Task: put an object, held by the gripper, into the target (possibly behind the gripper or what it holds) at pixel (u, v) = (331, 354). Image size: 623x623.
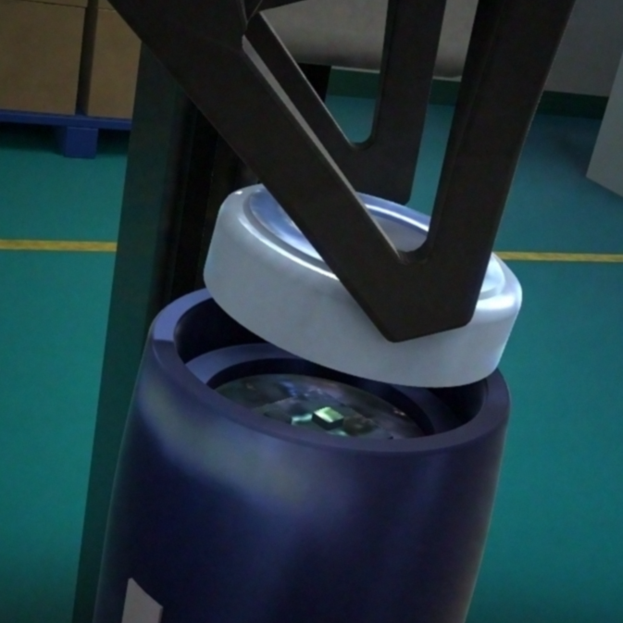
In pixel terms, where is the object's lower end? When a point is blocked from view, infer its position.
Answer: [352, 307]

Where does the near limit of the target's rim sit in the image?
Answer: [314, 430]

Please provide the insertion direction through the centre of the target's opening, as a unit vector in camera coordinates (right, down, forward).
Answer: [-0.18, 0.90, 0.39]

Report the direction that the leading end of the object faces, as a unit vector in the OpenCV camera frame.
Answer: [-0.26, 0.88, 0.38]

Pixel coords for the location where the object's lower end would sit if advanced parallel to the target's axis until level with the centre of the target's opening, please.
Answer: [343, 350]

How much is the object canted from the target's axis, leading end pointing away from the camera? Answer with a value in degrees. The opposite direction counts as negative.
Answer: -1

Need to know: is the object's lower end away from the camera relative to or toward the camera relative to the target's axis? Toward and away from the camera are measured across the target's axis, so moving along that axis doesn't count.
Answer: Away

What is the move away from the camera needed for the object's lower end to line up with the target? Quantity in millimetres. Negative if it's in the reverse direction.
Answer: -3.0
